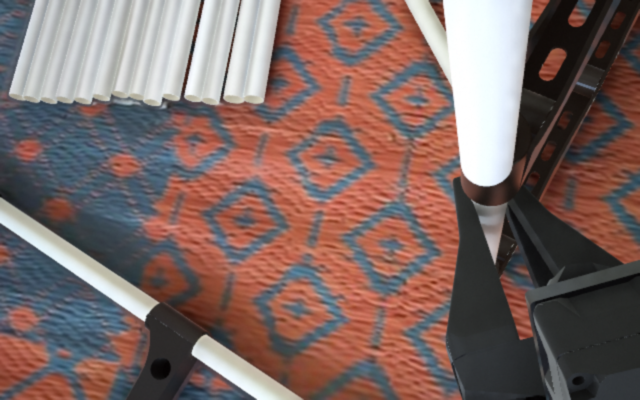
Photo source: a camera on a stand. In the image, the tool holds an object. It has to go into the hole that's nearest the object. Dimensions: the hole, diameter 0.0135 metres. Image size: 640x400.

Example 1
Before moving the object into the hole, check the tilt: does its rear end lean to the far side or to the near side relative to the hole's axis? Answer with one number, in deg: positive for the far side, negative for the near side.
-1
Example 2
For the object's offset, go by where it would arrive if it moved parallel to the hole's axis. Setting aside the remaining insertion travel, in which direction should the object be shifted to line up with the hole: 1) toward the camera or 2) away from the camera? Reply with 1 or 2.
2
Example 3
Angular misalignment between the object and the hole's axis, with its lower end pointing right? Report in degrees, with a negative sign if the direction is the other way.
1
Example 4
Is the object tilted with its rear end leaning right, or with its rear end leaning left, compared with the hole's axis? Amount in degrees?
left, 1°
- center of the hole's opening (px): (495, 136)
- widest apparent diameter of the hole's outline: 51 px
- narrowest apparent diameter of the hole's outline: 45 px
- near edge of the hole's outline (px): (493, 159)
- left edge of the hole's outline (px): (470, 134)
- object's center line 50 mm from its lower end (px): (486, 79)
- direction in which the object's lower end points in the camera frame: [0.23, 0.27, 0.93]
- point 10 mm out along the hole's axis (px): (496, 122)
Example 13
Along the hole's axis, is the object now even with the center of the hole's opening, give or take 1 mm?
no
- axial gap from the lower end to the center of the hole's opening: 6.4 mm
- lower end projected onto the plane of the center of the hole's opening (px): (485, 170)
